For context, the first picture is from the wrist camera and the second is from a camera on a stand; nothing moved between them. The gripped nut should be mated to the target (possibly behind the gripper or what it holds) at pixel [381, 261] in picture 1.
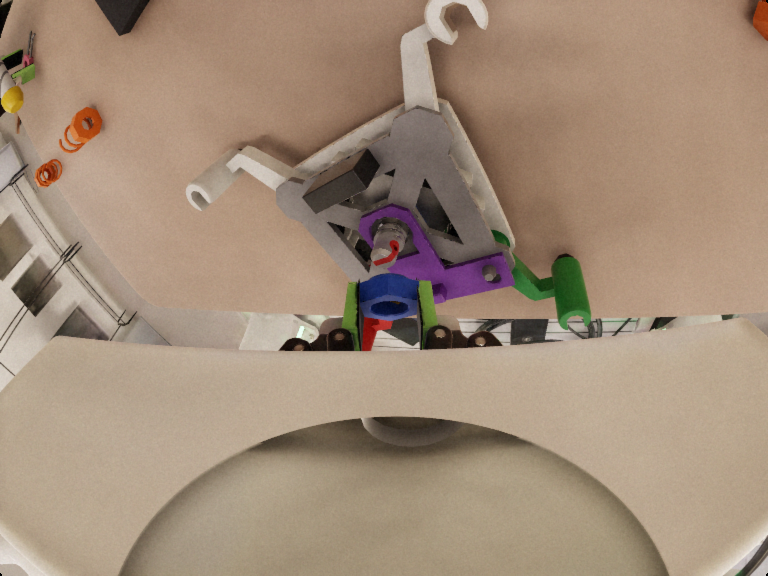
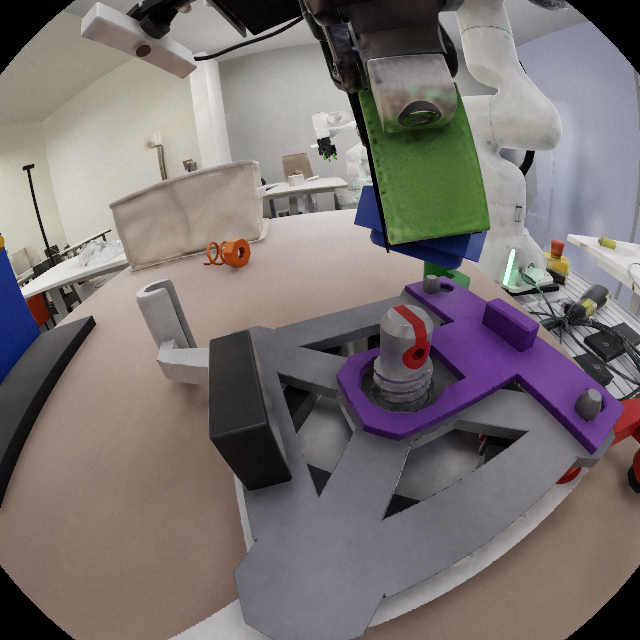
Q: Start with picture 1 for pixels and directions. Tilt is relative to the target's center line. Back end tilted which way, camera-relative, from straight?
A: Away from the camera.
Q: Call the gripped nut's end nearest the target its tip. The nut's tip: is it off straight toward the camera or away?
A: Toward, by 12.2°.
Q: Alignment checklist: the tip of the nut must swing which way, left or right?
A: right
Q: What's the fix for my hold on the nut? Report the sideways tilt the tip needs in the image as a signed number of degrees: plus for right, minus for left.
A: 18.0°
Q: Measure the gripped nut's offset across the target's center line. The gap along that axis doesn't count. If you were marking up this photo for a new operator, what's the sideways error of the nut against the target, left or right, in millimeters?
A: Right, 8.2 mm
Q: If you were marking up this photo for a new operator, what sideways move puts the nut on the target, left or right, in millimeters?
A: Left, 8.2 mm
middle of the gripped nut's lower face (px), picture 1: (388, 283)
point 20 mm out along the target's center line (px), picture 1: (373, 285)
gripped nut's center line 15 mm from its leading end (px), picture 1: (389, 307)
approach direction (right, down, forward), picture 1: [0.24, -0.73, 0.64]
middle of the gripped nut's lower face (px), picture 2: (414, 255)
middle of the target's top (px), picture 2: (407, 314)
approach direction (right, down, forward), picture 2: [0.11, 0.84, 0.53]
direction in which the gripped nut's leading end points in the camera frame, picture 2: [-0.22, 0.91, 0.36]
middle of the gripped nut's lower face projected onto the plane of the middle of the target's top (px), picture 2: (412, 301)
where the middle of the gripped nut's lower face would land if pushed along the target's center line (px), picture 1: (394, 265)
